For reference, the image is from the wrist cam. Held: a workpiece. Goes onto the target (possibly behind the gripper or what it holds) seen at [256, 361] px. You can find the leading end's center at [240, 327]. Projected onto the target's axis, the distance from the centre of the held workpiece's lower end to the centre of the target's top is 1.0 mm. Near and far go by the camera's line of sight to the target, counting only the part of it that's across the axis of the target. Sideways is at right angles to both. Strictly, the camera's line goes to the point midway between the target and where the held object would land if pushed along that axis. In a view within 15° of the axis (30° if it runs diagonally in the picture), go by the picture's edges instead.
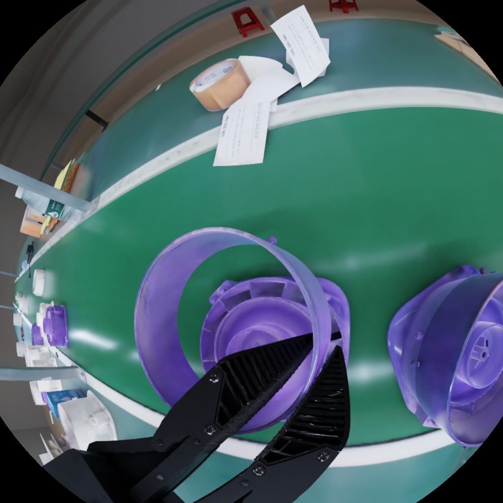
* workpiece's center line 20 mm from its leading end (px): [227, 330]
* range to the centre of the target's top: 15.4 cm
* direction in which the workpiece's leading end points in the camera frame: [0.38, 0.21, 0.90]
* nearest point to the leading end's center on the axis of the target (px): [255, 361]
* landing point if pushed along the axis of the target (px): [241, 327]
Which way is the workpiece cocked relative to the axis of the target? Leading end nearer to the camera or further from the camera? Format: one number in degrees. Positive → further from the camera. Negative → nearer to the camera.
0
